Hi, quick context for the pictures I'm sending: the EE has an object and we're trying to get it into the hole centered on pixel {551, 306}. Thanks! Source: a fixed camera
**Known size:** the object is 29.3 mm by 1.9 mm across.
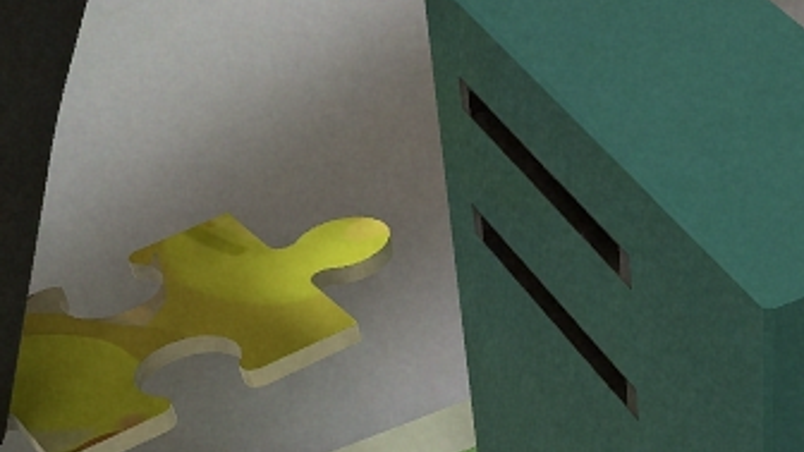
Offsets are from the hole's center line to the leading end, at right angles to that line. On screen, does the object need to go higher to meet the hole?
No
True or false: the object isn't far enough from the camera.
False
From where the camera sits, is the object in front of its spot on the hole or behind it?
behind
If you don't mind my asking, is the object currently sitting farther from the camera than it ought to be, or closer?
farther
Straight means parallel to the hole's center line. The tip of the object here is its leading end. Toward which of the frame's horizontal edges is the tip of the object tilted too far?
Toward the top edge
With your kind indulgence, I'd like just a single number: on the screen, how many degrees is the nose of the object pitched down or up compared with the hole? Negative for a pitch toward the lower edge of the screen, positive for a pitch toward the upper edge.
+6°
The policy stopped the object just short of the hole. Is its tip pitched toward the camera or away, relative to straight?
Its tip is pitched away from the camera.
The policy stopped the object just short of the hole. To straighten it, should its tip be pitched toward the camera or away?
Its tip should be pitched toward the camera.
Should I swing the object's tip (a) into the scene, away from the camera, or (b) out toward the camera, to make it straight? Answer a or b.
b
